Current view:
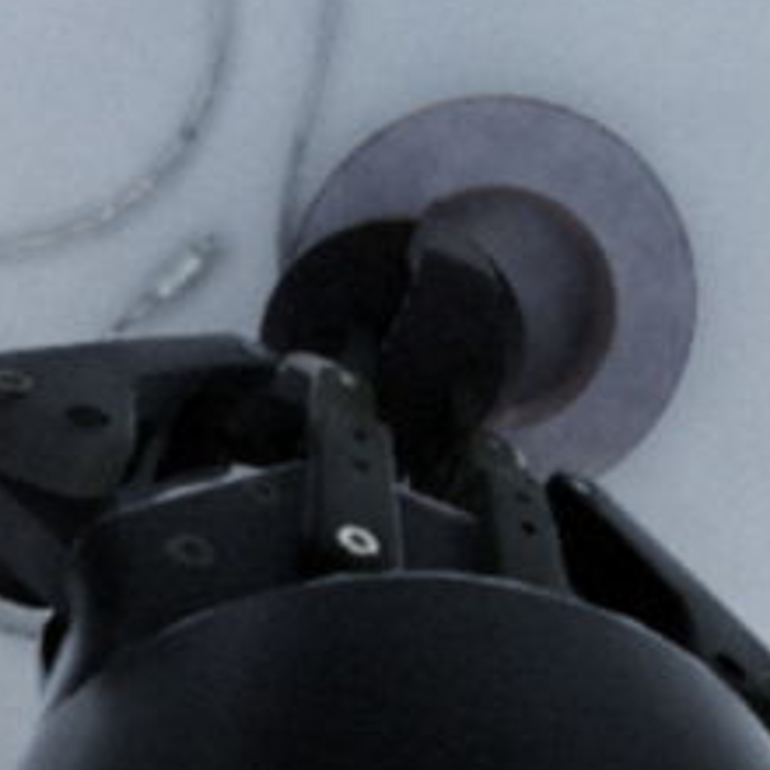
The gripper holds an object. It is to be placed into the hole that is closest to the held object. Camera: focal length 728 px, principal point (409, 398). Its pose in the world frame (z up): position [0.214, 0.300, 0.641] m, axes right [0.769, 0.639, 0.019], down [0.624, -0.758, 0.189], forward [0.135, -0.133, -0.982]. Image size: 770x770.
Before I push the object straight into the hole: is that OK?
No. Tilt the object's rear end 11.4° toward the top of the picture, pivoting on its leading end. Shift the object 30.7 mm to the right and 7.6 mm toward the top of the picture. Then slide it straight in.
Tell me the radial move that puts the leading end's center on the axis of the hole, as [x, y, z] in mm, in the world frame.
[18.7, 25.4, 0.0]
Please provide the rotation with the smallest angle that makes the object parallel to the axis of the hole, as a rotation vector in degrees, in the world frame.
[-9, -8, 0]
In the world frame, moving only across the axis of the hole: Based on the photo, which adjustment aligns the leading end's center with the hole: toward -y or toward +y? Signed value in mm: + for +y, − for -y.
25.4
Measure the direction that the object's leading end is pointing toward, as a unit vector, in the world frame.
[-0.13, 0.15, -0.98]
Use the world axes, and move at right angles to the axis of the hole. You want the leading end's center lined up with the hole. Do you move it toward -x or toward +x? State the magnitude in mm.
+x, 18.7 mm
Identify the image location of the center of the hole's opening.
(491, 314)
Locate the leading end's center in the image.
(392, 341)
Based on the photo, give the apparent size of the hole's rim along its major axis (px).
254 px
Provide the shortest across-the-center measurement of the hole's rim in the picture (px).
244 px
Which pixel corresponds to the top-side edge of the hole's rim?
(494, 183)
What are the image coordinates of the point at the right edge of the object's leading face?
(520, 341)
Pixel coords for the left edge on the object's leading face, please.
(264, 342)
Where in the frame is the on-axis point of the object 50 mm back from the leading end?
(393, 405)
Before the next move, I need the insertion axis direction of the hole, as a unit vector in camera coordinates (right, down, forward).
[-0.02, -0.19, 0.98]
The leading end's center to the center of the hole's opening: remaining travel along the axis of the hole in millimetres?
Hard to tell when looking along the axis: probably 0 to 21 mm. A side view would settle it.
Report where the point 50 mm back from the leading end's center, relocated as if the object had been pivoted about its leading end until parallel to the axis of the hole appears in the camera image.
(392, 365)
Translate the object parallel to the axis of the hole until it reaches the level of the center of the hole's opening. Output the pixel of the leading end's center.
(392, 338)
